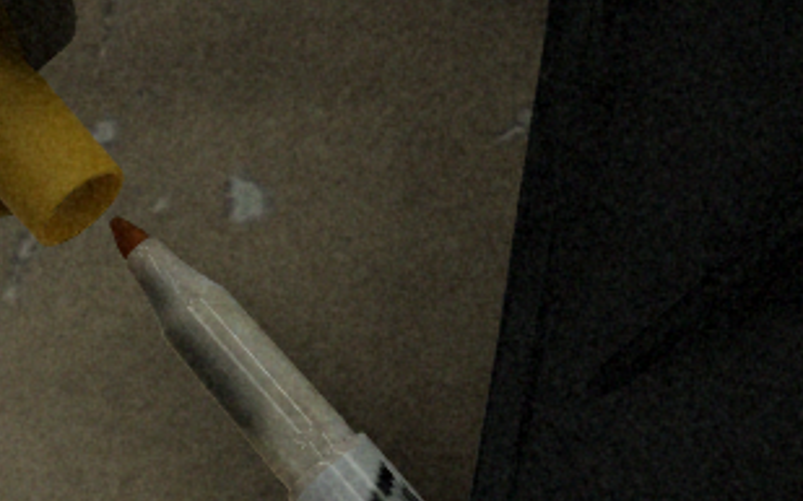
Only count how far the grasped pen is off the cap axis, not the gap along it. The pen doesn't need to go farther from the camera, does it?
No, it doesn't.
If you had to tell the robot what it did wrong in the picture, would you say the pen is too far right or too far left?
I'd say it's too far right.
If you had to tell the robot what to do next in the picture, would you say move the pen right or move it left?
I'd say move it left.
